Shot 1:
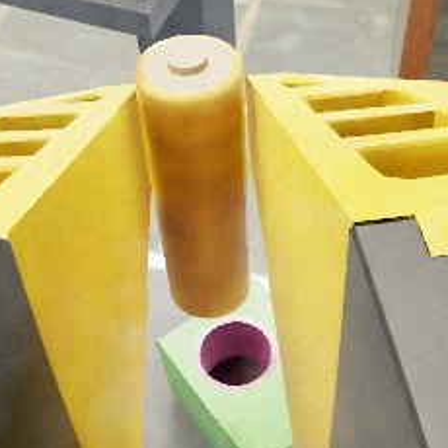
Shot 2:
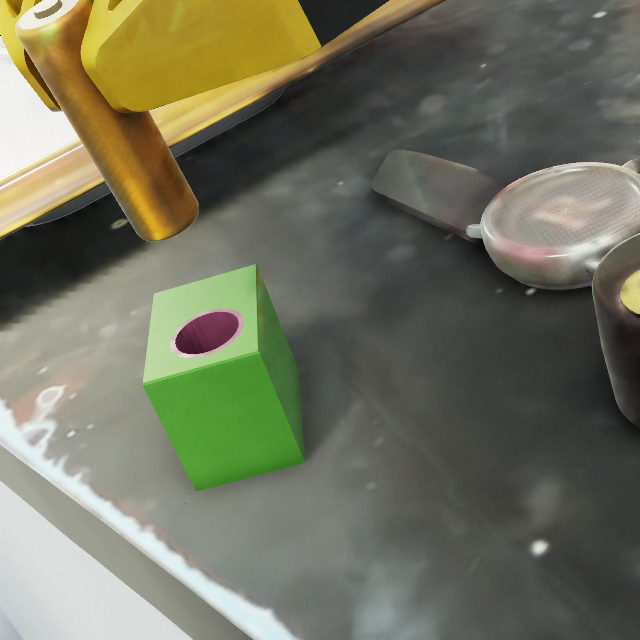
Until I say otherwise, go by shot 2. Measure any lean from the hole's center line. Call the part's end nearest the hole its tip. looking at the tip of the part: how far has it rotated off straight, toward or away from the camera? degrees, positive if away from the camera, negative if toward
+5°

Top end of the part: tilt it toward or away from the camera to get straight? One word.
away

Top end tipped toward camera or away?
toward

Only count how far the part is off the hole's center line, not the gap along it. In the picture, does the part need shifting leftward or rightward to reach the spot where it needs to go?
It needs shifting leftward.

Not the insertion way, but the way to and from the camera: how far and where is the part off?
3 mm too close to the camera

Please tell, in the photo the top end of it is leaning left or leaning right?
left
